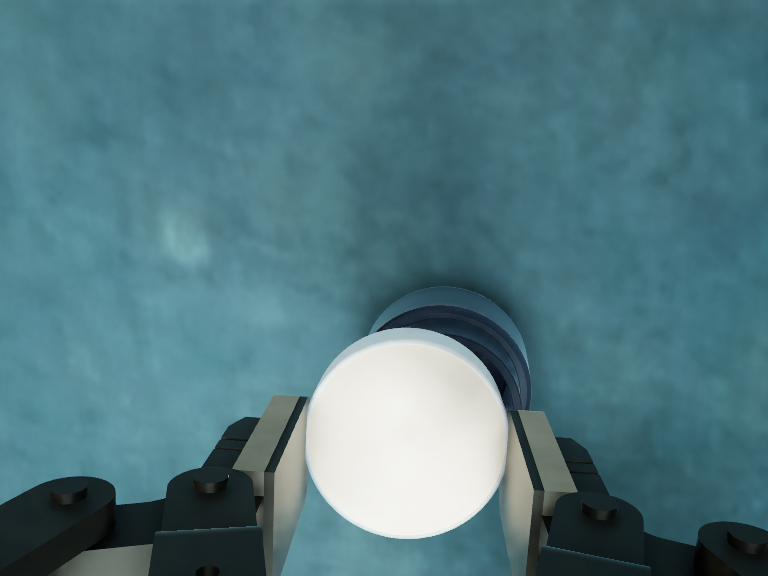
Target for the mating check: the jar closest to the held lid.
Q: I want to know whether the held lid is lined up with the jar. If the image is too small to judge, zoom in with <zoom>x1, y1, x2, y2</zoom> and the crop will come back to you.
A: <zoom>250, 226, 600, 576</zoom>
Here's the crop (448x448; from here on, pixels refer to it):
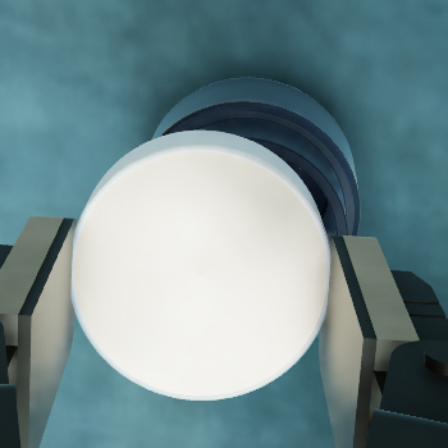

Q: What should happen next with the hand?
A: Tilt the held lid's back end 3° left and 8° away from the camera, pivoting on its leading end. Shift the held lid 6.3 mm right. Then slide it straight on.

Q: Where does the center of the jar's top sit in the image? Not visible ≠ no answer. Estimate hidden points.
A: (241, 237)

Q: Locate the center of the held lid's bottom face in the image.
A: (201, 251)

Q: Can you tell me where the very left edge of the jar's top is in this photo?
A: (137, 219)

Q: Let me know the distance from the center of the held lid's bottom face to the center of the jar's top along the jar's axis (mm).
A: 10.6 mm

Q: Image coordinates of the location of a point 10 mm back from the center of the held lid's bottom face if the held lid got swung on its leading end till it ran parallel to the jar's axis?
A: (195, 279)

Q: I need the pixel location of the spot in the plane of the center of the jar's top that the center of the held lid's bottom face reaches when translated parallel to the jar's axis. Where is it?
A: (206, 225)
